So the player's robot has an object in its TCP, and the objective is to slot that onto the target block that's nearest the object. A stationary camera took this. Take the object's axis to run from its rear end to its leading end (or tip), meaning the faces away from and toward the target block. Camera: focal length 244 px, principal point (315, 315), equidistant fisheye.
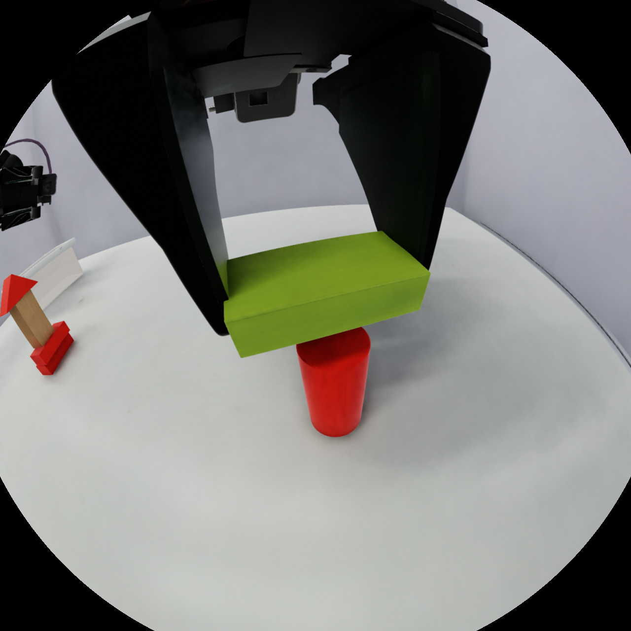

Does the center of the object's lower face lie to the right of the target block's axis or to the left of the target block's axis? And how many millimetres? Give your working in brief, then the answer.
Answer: Leading end at (323, 301), target block at (333, 340)
Gap along the axis ≈ 15.8 mm
Pushed straight on, it lands at (325, 341)
Its miss has a component of 7.3 px left
Scale that way ≈ 3.06 px/mm
Offset = 7.3 / 3.06 = 2.4 mm
Answer: Left, 2.4 mm
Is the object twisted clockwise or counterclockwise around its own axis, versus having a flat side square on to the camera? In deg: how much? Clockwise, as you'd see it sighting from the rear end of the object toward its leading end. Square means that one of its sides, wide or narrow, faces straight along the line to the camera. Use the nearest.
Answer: Counterclockwise, 17°
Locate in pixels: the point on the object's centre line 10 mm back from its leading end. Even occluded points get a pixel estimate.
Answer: (322, 272)
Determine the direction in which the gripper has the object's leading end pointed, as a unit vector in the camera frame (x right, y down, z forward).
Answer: [0.05, 0.71, 0.70]
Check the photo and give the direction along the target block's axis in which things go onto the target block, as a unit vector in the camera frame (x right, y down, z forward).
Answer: [0.08, 0.78, 0.62]
